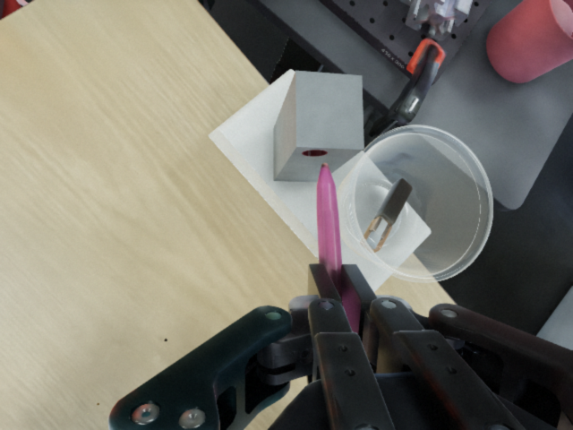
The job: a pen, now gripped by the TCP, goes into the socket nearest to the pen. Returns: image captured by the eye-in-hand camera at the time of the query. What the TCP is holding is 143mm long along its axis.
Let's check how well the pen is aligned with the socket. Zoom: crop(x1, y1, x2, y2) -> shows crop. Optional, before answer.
crop(280, 130, 400, 250)
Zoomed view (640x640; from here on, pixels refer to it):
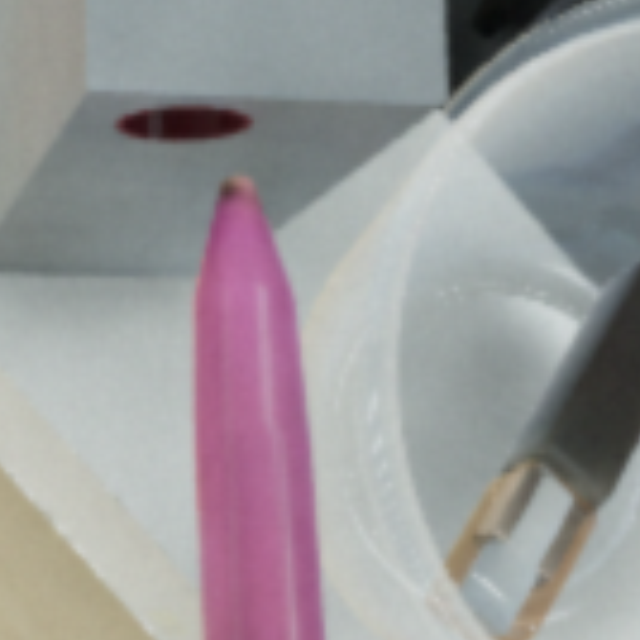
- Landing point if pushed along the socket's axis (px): [235, 122]
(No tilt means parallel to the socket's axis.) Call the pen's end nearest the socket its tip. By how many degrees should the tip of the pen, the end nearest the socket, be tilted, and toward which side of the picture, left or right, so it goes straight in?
1.8° to the right
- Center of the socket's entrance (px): [183, 124]
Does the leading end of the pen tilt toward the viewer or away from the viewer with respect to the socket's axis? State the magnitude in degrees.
Away, 14.7 deg
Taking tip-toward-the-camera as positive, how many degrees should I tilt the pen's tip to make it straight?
14.7 degrees
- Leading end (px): [236, 178]
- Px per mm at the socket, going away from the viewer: 2.7
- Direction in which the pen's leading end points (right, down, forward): [-0.01, -0.93, 0.36]
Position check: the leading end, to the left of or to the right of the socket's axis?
Right
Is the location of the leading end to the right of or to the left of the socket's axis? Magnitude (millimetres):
Right, 5.1 mm
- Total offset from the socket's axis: 5.1 mm
